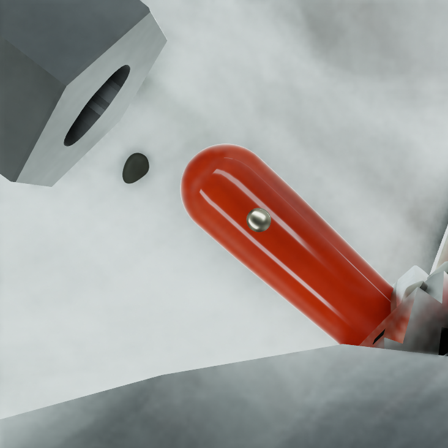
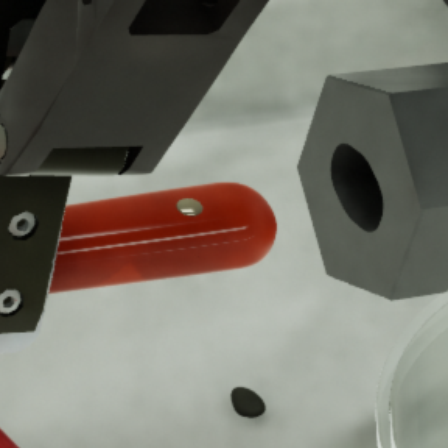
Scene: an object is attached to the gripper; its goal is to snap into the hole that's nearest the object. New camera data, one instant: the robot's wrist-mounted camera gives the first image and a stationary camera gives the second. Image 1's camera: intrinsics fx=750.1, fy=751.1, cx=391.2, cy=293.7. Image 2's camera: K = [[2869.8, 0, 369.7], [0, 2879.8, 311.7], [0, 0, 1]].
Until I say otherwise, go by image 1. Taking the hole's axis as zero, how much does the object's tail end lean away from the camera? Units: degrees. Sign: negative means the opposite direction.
5.5
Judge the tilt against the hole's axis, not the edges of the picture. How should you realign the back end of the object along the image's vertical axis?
Tilt it up
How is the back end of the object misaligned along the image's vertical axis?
Tilted down
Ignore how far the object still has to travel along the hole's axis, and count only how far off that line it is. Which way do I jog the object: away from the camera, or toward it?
toward
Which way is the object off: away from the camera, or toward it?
away
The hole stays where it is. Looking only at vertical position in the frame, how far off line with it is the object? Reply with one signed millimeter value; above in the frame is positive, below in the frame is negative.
+3 mm
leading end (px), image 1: (192, 158)
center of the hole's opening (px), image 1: (97, 105)
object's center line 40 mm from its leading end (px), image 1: (344, 296)
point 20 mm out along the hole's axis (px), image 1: (187, 175)
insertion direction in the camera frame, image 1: [-0.77, -0.61, -0.19]
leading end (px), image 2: (272, 218)
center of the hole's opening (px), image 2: (356, 187)
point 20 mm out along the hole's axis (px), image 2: (259, 199)
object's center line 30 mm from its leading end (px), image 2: (111, 242)
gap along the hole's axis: 18 mm
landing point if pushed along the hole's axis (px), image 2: (361, 206)
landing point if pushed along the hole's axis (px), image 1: (110, 94)
